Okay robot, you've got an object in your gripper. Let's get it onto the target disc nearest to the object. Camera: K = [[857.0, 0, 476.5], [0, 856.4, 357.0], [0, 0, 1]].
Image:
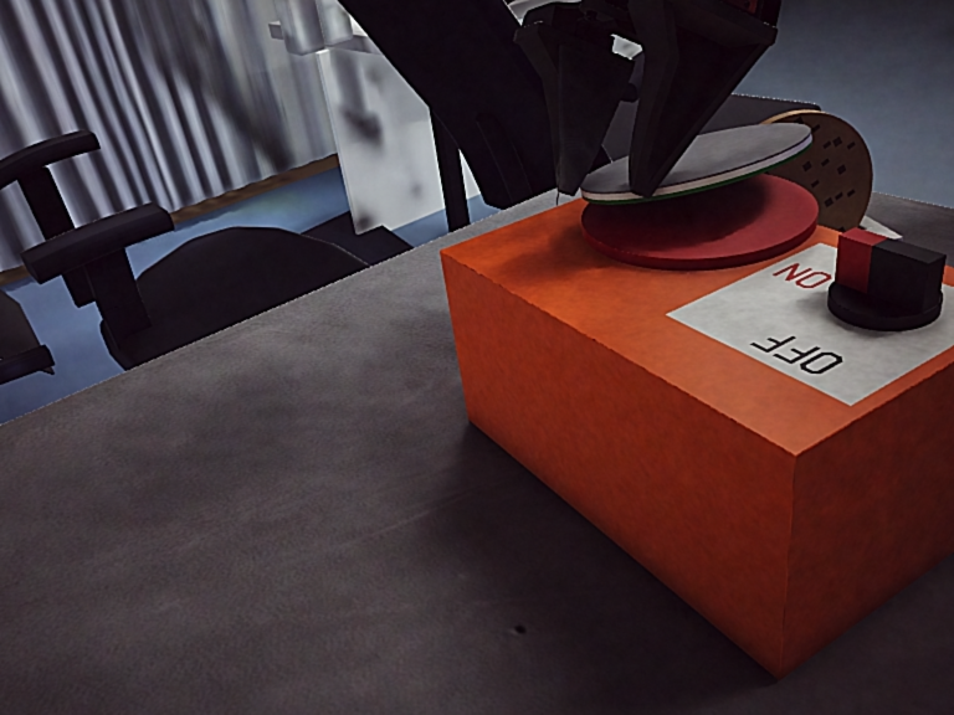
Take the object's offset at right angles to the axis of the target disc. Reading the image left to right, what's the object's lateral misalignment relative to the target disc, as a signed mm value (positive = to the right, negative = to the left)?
-1.5 mm
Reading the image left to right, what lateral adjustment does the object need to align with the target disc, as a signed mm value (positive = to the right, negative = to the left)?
+1.5 mm
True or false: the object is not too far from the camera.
False
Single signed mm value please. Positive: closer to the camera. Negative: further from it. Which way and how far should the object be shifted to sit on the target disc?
15.7
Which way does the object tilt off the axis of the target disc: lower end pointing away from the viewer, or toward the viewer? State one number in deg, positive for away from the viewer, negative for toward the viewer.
-9
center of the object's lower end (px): (692, 167)
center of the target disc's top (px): (695, 209)
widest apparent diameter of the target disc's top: 237 px
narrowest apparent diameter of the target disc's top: 89 px
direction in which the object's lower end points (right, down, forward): [0.27, 0.90, 0.33]
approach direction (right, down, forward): [0.13, 0.85, 0.51]
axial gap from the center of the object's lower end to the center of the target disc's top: 15.5 mm
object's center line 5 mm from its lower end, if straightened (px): (692, 158)
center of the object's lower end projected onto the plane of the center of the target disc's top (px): (692, 197)
